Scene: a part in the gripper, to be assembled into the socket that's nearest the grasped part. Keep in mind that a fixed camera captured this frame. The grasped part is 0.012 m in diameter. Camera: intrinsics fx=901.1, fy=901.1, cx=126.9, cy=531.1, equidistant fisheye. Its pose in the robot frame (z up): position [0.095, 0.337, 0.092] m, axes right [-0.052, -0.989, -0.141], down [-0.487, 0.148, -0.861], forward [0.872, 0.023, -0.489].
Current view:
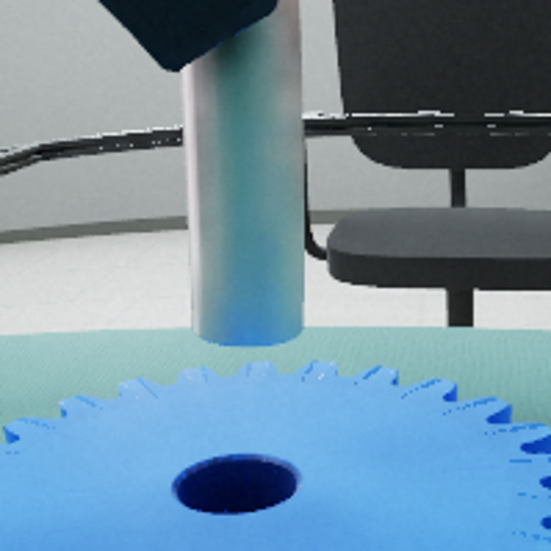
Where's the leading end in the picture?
x=248, y=330

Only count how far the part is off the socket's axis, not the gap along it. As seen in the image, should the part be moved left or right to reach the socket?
Left

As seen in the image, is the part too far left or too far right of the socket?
Too far right

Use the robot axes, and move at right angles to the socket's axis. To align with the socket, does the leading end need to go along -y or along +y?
+y

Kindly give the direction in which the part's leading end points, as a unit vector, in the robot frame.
[0.02, 0.08, -1.00]

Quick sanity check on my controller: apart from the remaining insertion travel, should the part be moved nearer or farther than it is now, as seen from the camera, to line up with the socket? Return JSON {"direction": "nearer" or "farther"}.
{"direction": "nearer"}

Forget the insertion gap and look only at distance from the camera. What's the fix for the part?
Move it toward the camera.

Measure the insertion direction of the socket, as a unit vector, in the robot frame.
[0.00, 0.00, -1.00]

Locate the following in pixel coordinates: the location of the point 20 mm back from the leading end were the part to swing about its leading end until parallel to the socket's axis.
x=228, y=146

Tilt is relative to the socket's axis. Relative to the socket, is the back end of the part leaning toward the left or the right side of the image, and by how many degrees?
Toward the right side, 4.5 degrees

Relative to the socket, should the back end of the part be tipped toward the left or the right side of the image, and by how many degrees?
Toward the left side, 4.5 degrees

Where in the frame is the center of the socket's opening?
x=236, y=482

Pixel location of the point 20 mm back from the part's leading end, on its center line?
x=243, y=145

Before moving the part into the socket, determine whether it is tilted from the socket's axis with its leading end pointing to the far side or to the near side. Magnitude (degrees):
0.7° to the far side

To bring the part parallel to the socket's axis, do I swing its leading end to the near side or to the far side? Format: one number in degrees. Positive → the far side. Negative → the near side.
-0.7

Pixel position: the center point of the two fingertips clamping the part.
x=240, y=32

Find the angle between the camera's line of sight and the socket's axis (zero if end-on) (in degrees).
62.9

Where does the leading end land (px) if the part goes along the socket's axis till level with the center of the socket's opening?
x=260, y=467

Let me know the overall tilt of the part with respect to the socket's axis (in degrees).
4.6
